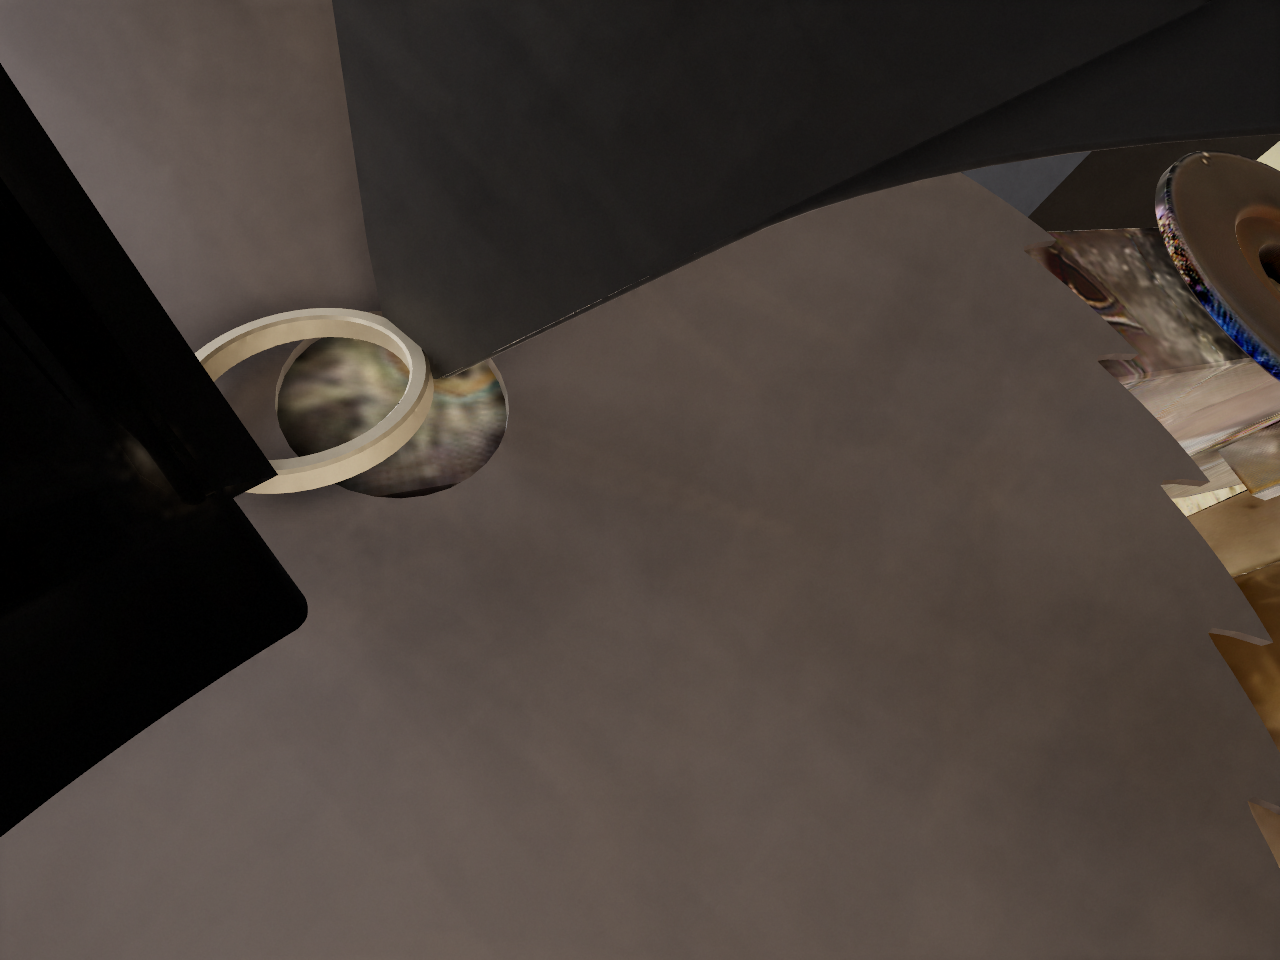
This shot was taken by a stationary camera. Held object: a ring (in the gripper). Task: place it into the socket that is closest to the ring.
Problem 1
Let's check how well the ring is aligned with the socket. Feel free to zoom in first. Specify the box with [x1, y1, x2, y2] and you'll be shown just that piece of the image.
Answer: [0, 120, 670, 790]
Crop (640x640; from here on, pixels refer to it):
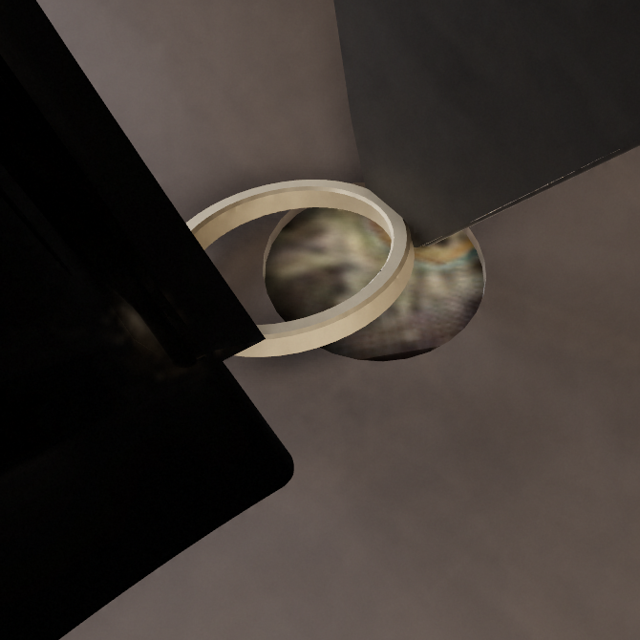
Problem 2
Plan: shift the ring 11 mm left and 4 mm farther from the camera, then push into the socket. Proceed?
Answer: Not yet. That move goes the wrong way. Tilt the ring's upper end 11° right and 17° closer to the camera, pivoting on its leading end. Shift the ring 11 mm right and 4 mm farther from the camera. Then push it straight in.
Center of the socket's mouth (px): (379, 266)
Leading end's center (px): (293, 269)
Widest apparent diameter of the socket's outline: 224 px
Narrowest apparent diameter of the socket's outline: 177 px
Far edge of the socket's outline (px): (371, 181)
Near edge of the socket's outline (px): (388, 361)
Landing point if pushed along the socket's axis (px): (298, 295)
